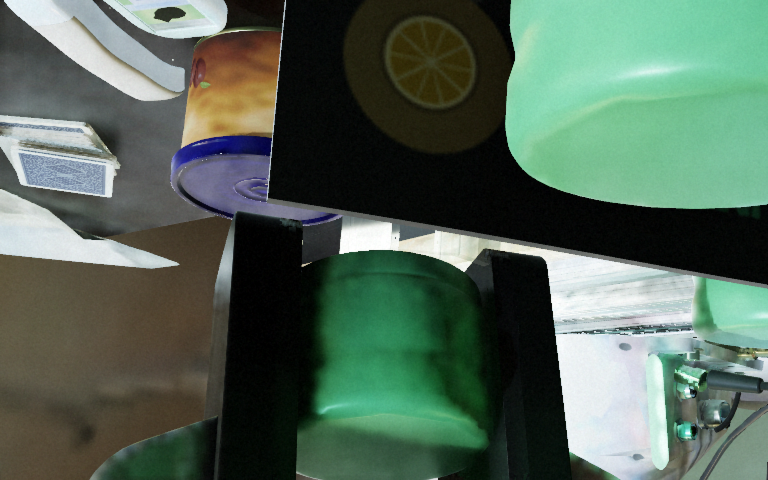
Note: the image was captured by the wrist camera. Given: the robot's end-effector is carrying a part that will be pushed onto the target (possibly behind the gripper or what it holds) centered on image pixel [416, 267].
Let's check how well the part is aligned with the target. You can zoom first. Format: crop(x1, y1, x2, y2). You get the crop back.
crop(210, 120, 570, 480)
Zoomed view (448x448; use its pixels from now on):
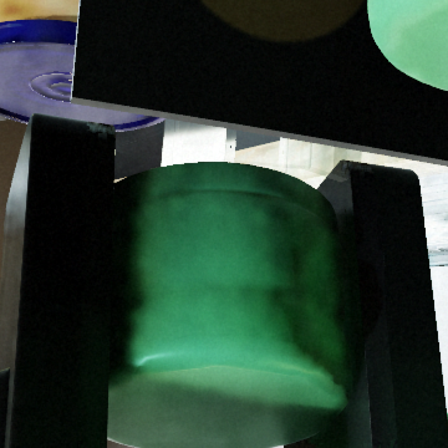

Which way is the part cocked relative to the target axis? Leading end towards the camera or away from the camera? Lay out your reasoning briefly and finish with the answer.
If it were straight, the part would be seen about 81° from end-on
It's seen about 61° from end-on
Its rear end leans 81 - 61 = 20° towards the camera, so its leading end points away from the camera
Answer: away

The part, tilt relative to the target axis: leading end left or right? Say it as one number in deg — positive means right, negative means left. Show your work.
Leading end at (207, 229)
10 mm back along its center line: (209, 324)
If it were straight, that would be at (200, 332)
The difference has a component of 9.5 px right
At about 10.67 px/mm, that's 9.5 / 10.67 = 0.9 mm
Its rear end leans asin(0.9 / 10) = 5° that way, so its leading end points left
Answer: -5
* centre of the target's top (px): (257, 183)
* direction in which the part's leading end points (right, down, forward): [-0.02, -0.84, 0.55]
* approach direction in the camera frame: [0.07, -0.97, 0.23]
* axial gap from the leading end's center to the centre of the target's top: 4.8 mm
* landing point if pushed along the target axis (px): (211, 180)
